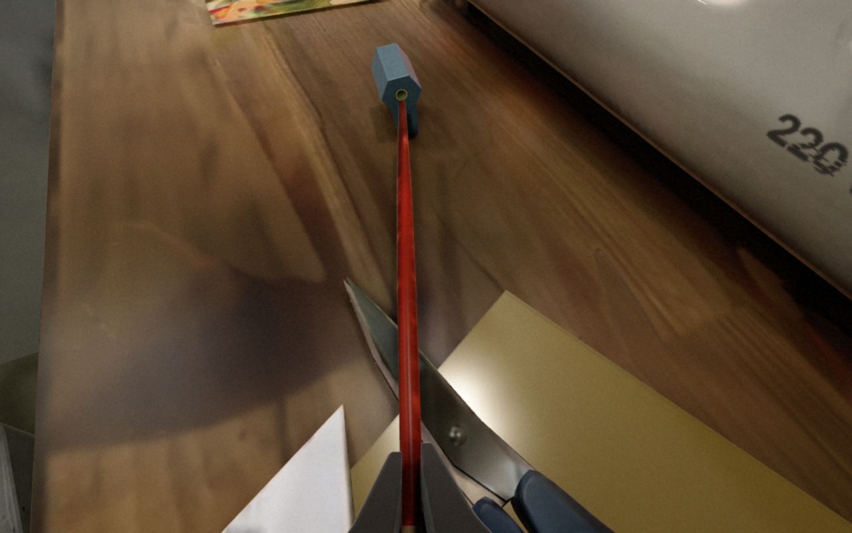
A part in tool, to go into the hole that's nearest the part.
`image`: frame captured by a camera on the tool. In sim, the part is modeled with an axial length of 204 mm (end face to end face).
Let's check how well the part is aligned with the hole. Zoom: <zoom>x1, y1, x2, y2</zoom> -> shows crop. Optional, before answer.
<zoom>370, 40, 470, 140</zoom>
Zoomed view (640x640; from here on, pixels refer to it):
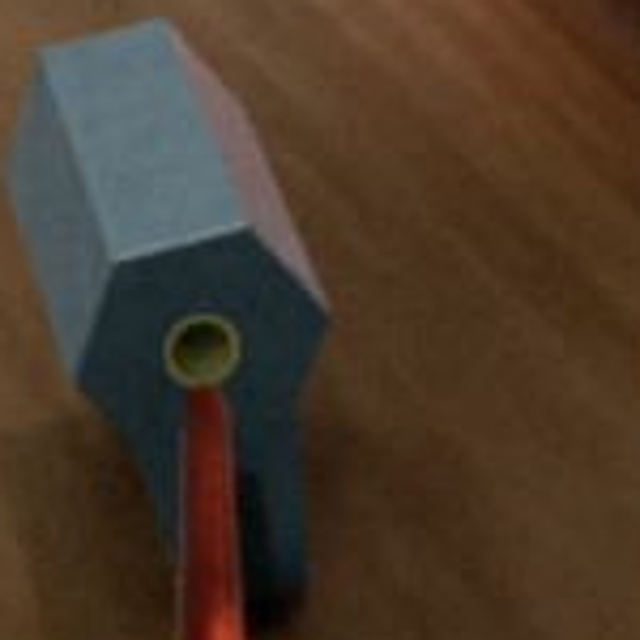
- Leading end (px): [204, 398]
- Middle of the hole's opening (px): [202, 351]
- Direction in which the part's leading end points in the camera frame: [-0.04, -0.82, 0.58]
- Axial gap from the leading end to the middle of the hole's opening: 10.4 mm
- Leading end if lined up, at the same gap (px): [230, 426]
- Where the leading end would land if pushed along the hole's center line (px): [177, 323]
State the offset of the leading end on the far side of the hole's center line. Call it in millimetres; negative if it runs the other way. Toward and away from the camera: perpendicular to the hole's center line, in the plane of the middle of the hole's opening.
-3.1
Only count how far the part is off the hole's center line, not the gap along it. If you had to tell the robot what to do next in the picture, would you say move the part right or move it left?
I'd say move it right.
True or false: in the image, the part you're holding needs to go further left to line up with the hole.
False
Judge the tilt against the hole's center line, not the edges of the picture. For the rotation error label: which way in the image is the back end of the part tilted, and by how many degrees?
Left, 11.4°
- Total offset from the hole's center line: 3.3 mm
